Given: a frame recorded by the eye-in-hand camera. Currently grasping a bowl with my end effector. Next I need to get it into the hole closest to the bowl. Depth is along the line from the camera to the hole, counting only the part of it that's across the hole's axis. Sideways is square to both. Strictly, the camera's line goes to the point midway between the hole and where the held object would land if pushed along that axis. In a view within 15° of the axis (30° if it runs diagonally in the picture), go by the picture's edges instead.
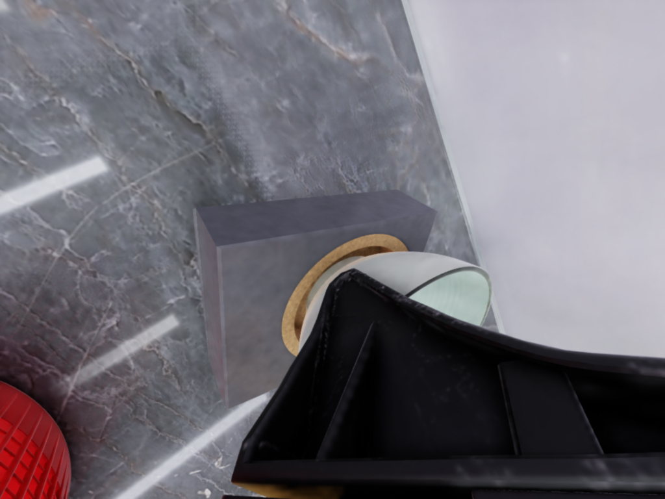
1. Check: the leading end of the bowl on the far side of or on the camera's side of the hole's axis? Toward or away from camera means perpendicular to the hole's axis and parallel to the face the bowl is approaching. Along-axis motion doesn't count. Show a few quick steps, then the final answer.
Leading end at [344, 293], hole at [352, 302]
Gap along the axis ≈ 2.1 mm
Pushed straight in, it lands at [342, 291]
Its miss has a component of 15.1 px towards the camera
Scale that way ≈ 0.9 px/mm
Offset = 15.1 / 0.9 = 16.8 mm
Answer: Camera's side

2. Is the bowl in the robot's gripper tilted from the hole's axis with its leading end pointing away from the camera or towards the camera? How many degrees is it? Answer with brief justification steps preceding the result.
Leading end at [344, 293]
10 mm back along its center line: [353, 303]
If it were straight, that would be at [353, 303]
The difference has a component of 0.0 px away from the camera
At about 0.93 px/mm, that's 0.0 / 0.93 = 0.0 mm
Its back end leans asin(0.0 / 10) = 0° that way
Answer: 0°

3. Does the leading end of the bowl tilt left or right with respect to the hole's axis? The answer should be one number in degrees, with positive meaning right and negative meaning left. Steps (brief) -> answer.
Leading end at [344, 293]
10 mm back along its center line: [353, 303]
If it were straight, that would be at [353, 303]
The difference has a component of 0.1 px right
At about 1.67 px/mm, that's 0.1 / 1.67 = 0.1 mm
Its back end leans asin(0.1 / 10) = 1° that way, so its leading end points left
Answer: -1
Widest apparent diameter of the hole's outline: 131 px
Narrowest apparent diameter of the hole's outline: 74 px
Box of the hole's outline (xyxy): [294, 245, 402, 351]
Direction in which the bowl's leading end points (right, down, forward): [-0.53, -0.50, 0.69]
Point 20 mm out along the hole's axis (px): [371, 322]
